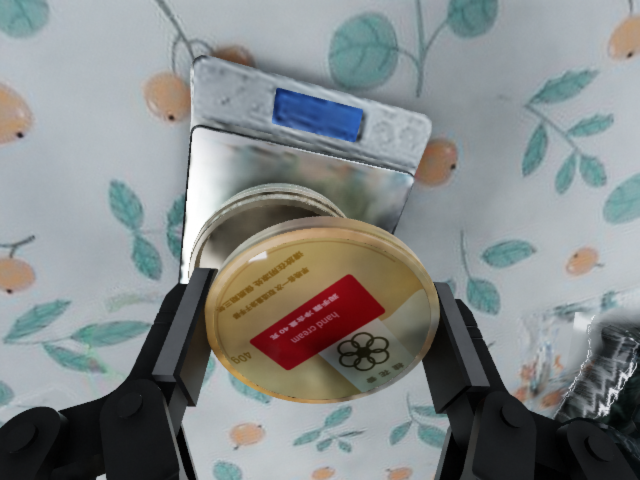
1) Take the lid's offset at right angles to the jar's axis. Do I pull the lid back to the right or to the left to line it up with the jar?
left
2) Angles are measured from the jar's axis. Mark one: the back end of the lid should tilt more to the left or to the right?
right
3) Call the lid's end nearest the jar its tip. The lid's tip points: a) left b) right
b
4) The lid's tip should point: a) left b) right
a
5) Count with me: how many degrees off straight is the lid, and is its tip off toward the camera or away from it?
3 degrees, toward the camera.
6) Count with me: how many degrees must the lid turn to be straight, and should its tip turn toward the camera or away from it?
3 degrees, away from the camera.
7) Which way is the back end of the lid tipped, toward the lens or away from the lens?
Away from the lens
